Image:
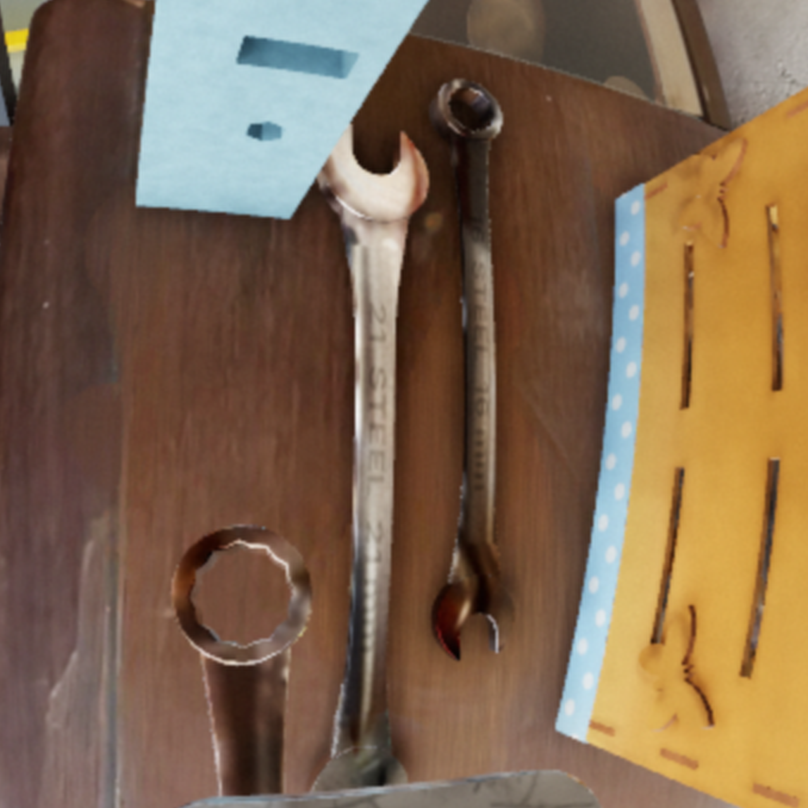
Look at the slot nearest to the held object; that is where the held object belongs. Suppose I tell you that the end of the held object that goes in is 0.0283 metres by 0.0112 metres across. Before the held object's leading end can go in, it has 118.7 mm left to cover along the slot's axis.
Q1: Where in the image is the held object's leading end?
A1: [240, 527]

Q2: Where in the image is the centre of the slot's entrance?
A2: [297, 57]

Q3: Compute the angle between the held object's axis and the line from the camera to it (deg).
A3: 80.1

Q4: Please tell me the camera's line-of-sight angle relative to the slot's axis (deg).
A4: 53.8

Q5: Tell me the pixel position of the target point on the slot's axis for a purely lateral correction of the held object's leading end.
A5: [289, 529]

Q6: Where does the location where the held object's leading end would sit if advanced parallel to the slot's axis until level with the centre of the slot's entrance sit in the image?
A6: [255, 56]

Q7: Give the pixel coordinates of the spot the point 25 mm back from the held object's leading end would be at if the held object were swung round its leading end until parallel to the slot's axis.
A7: [236, 641]

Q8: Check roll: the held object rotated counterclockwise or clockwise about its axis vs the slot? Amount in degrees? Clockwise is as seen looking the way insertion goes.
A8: 14.7 deg counterclockwise

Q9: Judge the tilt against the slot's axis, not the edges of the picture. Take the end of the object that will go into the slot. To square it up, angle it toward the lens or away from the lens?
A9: Toward the lens

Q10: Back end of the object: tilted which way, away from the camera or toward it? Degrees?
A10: Toward the camera, 10.6°

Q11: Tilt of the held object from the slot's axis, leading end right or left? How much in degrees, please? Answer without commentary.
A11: 4.5 deg left

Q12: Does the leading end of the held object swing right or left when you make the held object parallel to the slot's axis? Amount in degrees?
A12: 4.5 deg right
